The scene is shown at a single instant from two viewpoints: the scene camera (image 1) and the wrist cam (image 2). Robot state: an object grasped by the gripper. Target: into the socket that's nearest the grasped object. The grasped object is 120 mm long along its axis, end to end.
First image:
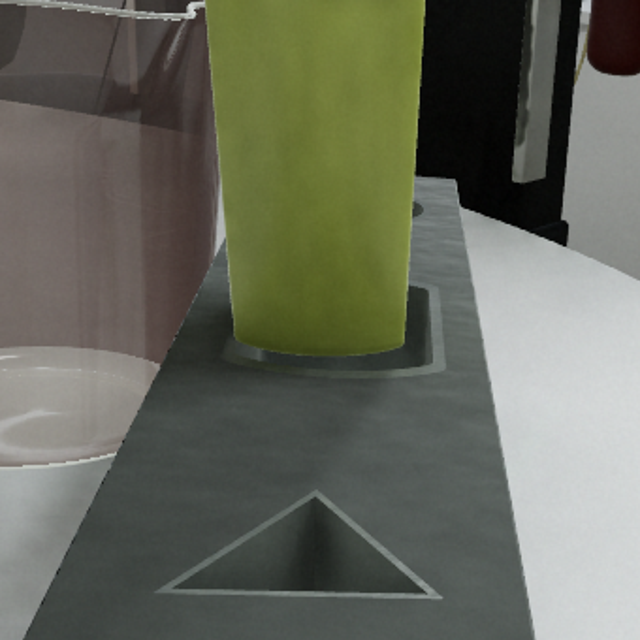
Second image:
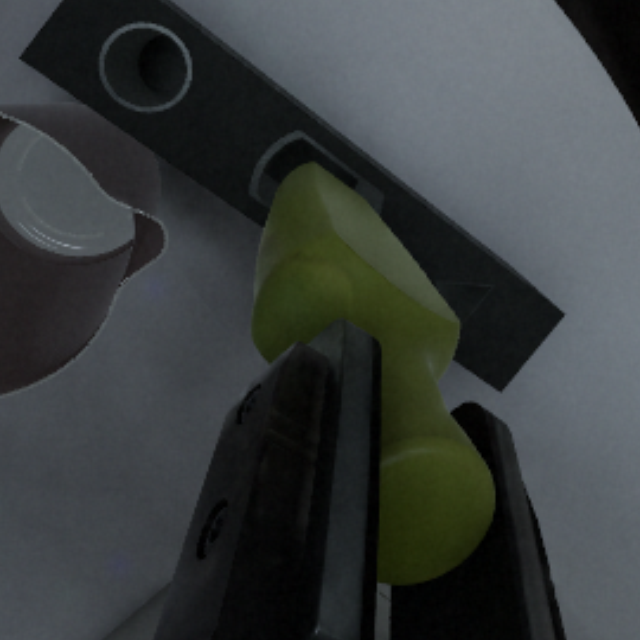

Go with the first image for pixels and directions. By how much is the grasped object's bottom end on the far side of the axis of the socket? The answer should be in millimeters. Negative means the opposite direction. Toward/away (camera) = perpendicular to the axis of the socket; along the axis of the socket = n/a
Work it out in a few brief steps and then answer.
The first image: leading end at x=325, y=316, socket at x=341, y=318
The second image: leading end at x=321, y=204, socket at x=318, y=194
Let g be the gap along the axis, d the offset away from the first image's camera, and s the offset to the right in the first image
s ≈ -2.3 mm
In the first image it looks 0.3 mm out along the axis: 0.95 g + 0.31 d = 0.3
In the second image it looks 3.9 mm out along the axis: 0.28 g - 0.75 d - 0.6 s = 3.9
Solving: g = 1.3 mm, d = -2.9 mm
So: -2.9
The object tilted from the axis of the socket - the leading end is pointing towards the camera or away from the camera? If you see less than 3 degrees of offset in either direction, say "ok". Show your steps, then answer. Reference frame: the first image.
Leading end at x=325, y=316
30 mm back along its center line: x=323, y=100
If it were straight, that would be at x=329, y=99
The difference has a component of 1.4 px towards the camera
At about 1.21 px/mm, that's 1.4 / 1.21 = 1.2 mm
Its rear end leans asin(1.2 / 30) = 2° that way, so its leading end points away from the camera
So: ok
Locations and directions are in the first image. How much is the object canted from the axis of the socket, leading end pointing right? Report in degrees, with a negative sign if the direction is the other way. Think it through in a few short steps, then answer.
Leading end at x=325, y=316
30 mm back along its center line: x=323, y=100
If it were straight, that would be at x=329, y=99
The difference has a component of 5.6 px left
At about 7.78 px/mm, that's 5.6 / 7.78 = 0.7 mm
Its rear end leans asin(0.7 / 30) = 1° that way, so its leading end points right
So: 1
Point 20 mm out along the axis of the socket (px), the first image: x=344, y=180
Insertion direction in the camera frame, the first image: [-0.11, 0.91, 0.39]
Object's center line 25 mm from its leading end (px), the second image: x=329, y=231
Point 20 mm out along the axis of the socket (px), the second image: x=322, y=211
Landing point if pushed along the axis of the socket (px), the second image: x=320, y=203
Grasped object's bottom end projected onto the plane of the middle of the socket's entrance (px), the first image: x=324, y=324
